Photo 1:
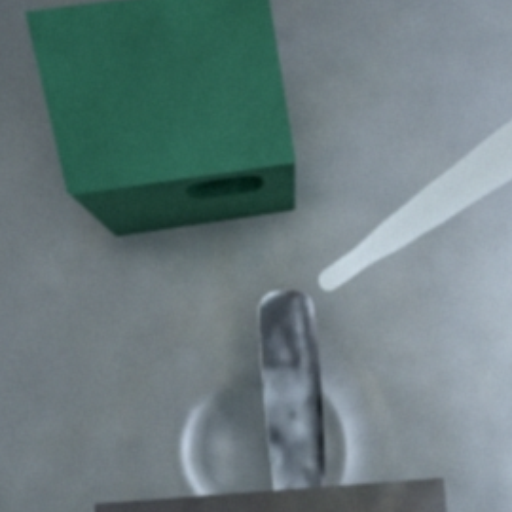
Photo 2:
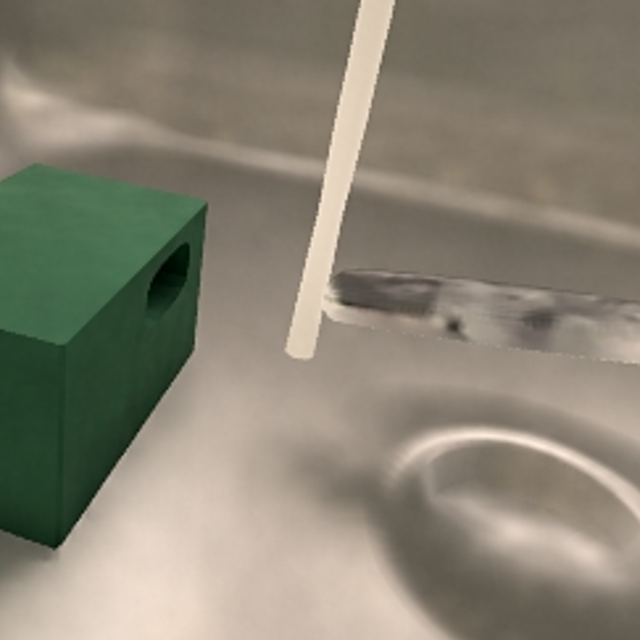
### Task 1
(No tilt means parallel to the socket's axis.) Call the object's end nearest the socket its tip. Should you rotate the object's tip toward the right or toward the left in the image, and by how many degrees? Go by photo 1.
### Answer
Toward the left, 6°

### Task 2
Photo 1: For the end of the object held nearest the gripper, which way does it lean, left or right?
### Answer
left

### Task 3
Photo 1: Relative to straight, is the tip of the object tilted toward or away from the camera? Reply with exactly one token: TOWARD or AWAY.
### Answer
AWAY

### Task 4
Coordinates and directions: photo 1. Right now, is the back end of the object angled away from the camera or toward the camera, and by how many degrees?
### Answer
Toward the camera, 9 degrees

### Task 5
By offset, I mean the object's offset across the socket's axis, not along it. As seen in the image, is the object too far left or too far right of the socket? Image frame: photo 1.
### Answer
Too far right
